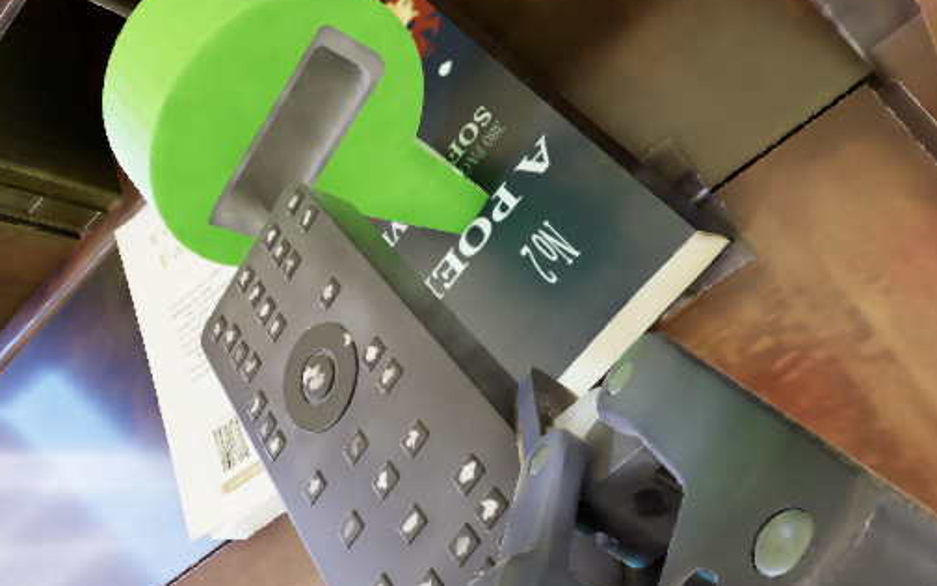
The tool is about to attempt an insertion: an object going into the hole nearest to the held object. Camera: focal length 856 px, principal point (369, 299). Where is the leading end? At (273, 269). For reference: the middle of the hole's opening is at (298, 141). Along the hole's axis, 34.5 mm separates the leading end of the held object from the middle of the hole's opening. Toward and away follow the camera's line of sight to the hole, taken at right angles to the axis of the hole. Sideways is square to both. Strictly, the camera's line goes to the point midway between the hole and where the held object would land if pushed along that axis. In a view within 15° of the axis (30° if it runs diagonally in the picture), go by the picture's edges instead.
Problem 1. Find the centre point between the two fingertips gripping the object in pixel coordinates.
(462, 514)

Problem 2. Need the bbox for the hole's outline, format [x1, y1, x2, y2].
[219, 42, 376, 227]

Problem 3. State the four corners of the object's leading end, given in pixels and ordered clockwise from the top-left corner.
(288, 178), (349, 204), (259, 348), (197, 333)

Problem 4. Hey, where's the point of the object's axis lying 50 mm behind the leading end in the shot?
(347, 375)

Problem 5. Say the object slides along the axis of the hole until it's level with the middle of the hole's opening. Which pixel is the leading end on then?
(220, 205)

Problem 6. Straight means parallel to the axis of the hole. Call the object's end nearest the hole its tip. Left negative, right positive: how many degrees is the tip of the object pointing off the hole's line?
2°

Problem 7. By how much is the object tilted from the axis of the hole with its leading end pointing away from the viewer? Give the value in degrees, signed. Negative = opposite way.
8

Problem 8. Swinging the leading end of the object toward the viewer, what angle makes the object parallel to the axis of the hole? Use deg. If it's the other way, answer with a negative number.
8

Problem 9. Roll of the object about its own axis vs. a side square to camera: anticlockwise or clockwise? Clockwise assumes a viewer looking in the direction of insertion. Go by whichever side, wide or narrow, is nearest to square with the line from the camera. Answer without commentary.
anticlockwise
